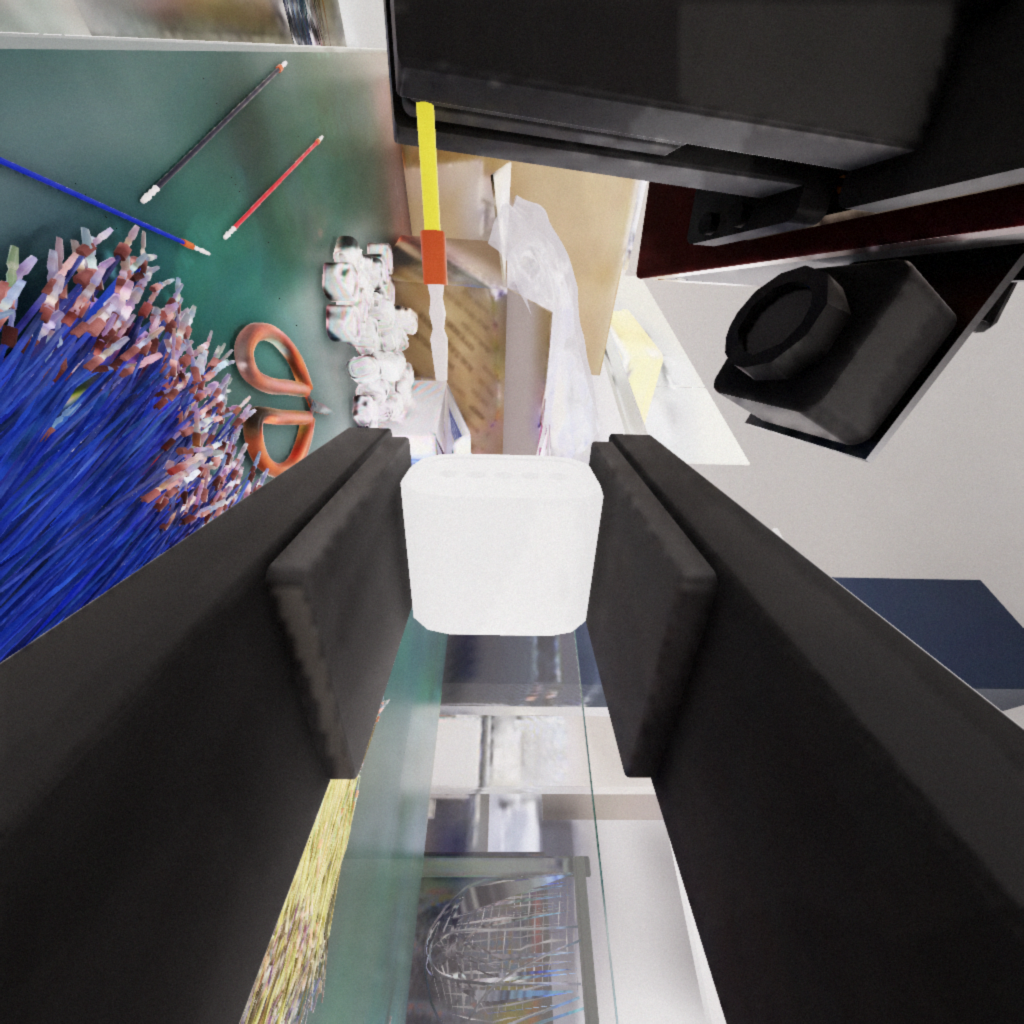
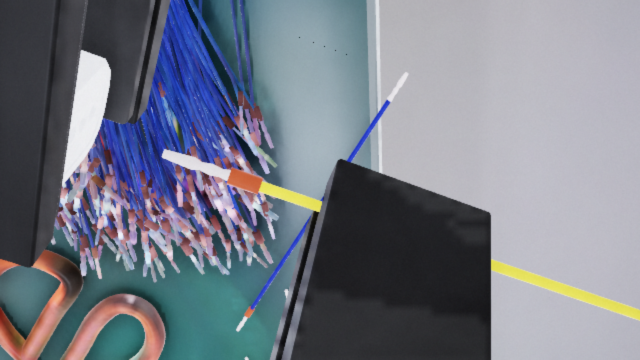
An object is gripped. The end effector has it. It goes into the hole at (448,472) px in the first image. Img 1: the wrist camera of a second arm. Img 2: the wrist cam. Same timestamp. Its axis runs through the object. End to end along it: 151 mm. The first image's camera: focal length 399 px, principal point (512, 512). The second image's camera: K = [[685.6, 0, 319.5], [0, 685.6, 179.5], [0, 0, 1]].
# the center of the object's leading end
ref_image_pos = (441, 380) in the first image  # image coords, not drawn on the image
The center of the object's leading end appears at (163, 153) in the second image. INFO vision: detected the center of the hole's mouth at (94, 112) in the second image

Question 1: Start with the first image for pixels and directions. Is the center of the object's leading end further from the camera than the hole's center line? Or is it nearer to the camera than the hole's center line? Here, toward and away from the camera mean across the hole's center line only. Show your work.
The first image: leading end at (441, 380), hole at (448, 472)
The second image: leading end at (163, 153), hole at (94, 112)
Let g be the gap along the axis, d the offset away from the first image's camera, and s the offset to the right in the first image
s ≈ -0.5 mm
In the first image it looks 13.2 mm out along the axis: 0.94 g + 0.35 d = 13.2
In the second image it looks 2.7 mm across the axis (down is positive): 0.75 d + 0.67 s = 2.7
Solving: g = 12.5 mm, d = 4.0 mm
Final answer: further

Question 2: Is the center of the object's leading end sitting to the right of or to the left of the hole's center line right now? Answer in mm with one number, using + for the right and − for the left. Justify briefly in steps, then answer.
Leading end at (441, 380), hole at (448, 472)
Gap along the axis ≈ 12.6 mm
Pushed straight in, it lands at (445, 463)
Its miss has a component of 3.0 px to the left
Scale that way ≈ 6.6 px/mm
Offset = 3.0 / 6.6 = 0.5 mm
Final answer: -0.5

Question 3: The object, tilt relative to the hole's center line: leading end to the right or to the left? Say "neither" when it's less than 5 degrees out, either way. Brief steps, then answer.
Leading end at (441, 380)
20 mm back along its center line: (431, 208)
If it were straight, that would be at (433, 208)
The difference has a component of 2.5 px to the left
At about 8.39 px/mm, that's 2.5 / 8.39 = 0.3 mm
Its tail end leans asin(0.3 / 20) = 1° that way, so its leading end points to the right
Final answer: neither
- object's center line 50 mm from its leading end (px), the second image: (430, 244)
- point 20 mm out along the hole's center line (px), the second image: (208, 152)
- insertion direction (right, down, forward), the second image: [-0.94, -0.33, -0.09]
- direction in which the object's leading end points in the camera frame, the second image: [-0.94, -0.32, -0.10]
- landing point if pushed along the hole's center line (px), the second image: (92, 128)

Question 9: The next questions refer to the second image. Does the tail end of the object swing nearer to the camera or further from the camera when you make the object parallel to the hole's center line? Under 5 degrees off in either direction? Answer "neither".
neither
